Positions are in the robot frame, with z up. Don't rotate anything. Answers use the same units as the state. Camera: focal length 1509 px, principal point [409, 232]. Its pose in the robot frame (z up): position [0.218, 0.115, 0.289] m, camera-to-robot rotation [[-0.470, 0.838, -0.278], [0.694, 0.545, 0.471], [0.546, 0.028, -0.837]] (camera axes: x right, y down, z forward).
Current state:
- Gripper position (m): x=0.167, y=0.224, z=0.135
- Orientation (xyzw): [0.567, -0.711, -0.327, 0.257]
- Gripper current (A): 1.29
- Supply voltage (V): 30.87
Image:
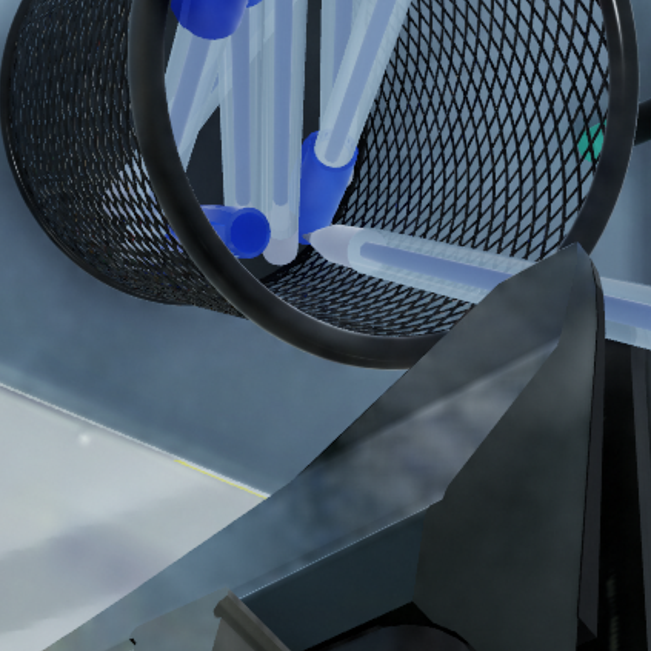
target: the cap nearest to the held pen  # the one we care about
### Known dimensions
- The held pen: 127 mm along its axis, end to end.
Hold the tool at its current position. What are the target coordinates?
x=0.167, y=0.224, z=0.135
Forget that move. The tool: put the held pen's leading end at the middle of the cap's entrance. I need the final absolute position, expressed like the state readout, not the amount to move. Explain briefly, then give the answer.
Now at x=0.167, y=0.224, z=0.135
Move by x=0.002, y=-0.003, z=-0.015
x: 0.167 + 0.002 = 0.169
y: 0.224 - 0.003 = 0.221
z: 0.135 - 0.015 = 0.120
So: x=0.169, y=0.221, z=0.120
